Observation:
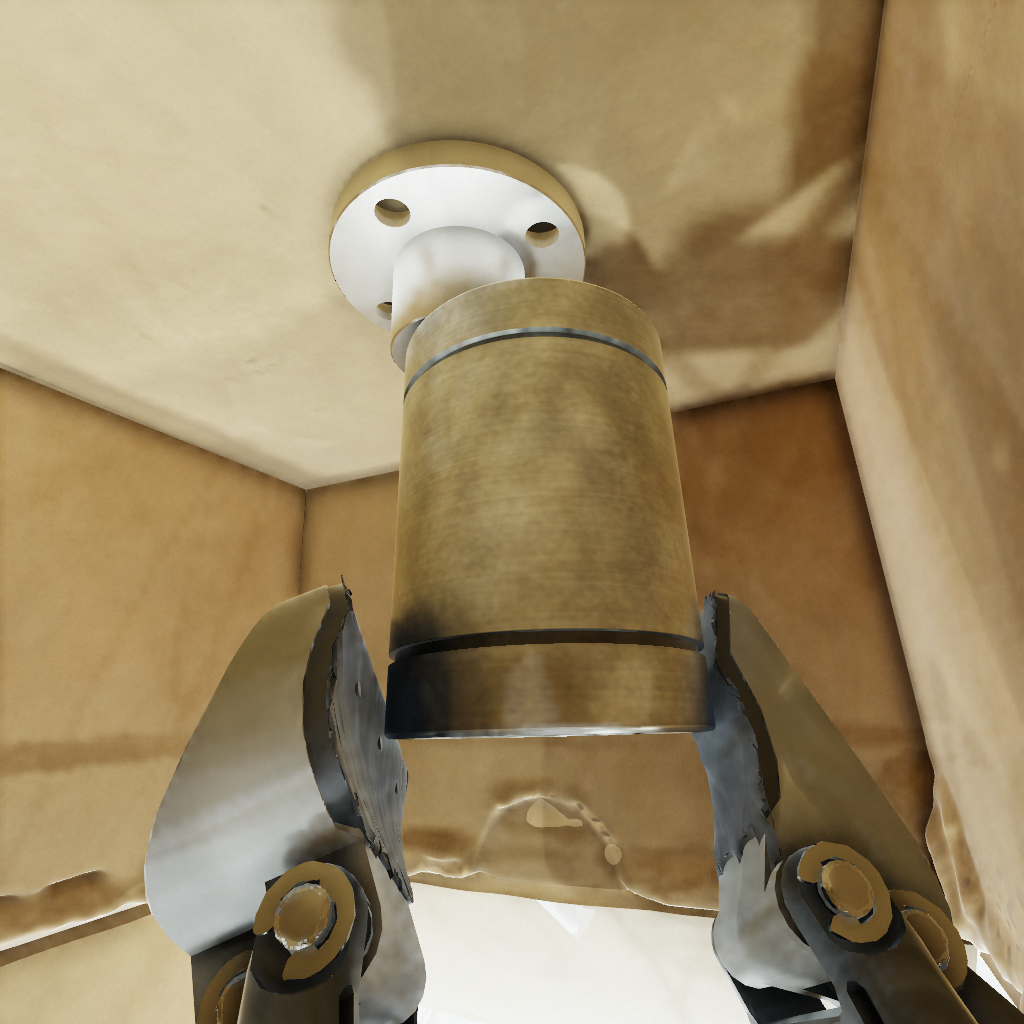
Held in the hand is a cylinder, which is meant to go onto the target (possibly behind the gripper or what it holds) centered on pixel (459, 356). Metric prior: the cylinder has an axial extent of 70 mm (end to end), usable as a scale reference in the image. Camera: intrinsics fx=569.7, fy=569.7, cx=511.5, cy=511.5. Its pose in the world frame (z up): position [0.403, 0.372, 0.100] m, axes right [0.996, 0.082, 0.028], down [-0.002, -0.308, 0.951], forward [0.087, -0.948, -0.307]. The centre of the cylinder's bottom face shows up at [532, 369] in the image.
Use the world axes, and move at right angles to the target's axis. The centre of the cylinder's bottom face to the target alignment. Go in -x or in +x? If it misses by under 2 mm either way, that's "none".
-x

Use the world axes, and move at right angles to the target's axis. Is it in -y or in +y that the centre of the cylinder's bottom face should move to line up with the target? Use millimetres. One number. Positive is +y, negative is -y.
-2.0

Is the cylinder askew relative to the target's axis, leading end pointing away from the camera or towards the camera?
Away

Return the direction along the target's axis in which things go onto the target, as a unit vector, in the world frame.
[0.00, 0.00, -1.00]

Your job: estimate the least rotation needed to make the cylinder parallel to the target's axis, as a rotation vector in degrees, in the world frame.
[4, 1, 0]

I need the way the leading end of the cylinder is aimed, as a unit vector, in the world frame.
[0.01, -0.07, -1.00]

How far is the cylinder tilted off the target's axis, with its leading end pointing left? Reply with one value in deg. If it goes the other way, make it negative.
-0.4
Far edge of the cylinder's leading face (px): [527, 431]
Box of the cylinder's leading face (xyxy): [406, 274, 660, 431]
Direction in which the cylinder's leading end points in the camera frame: [-0.02, -0.93, 0.37]
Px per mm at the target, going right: 4.8
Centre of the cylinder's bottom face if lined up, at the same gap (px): [459, 372]
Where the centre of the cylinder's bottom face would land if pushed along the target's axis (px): [531, 352]
